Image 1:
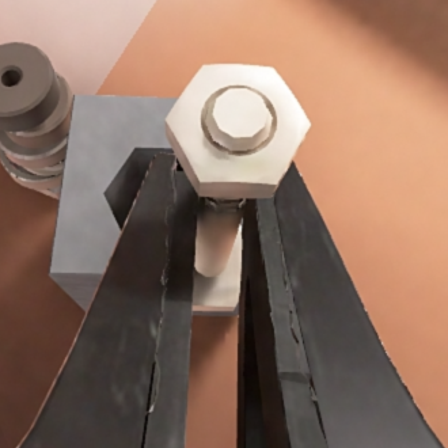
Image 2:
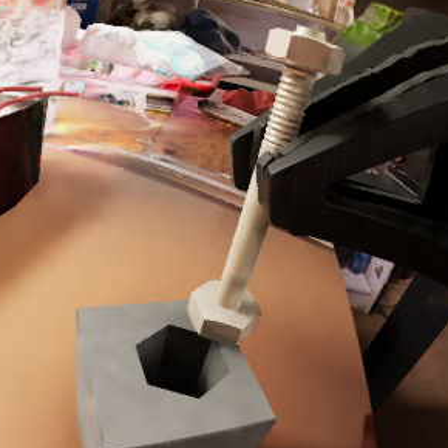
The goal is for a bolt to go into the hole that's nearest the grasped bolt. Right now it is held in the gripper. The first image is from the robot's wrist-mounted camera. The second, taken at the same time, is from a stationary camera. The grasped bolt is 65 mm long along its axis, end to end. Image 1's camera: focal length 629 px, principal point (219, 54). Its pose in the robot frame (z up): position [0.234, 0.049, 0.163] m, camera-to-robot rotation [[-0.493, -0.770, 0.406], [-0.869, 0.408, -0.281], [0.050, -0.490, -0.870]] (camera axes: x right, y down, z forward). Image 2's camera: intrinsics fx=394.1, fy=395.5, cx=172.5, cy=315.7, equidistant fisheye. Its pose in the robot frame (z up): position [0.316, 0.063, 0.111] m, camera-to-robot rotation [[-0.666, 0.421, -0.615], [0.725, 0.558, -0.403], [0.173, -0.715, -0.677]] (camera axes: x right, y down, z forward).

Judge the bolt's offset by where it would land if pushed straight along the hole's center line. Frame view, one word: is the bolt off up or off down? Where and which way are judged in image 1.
down
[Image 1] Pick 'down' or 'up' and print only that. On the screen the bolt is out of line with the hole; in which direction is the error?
down
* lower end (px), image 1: (208, 266)
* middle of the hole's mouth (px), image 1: (159, 194)
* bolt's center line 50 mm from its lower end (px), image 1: (228, 172)
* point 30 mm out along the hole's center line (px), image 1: (152, 133)
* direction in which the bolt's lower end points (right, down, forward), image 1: [-0.06, 0.49, 0.87]
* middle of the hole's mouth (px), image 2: (182, 358)
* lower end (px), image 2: (221, 320)
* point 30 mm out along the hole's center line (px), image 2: (218, 239)
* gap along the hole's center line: 0.4 mm
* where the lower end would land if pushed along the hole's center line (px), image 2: (220, 322)
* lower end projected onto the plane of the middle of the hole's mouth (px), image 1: (208, 267)
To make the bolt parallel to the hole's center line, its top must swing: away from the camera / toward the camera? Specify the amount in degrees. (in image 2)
0°
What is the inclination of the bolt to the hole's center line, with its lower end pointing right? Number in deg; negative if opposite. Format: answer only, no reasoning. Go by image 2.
0
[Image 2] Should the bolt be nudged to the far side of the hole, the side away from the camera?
No
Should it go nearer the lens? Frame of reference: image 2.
Yes
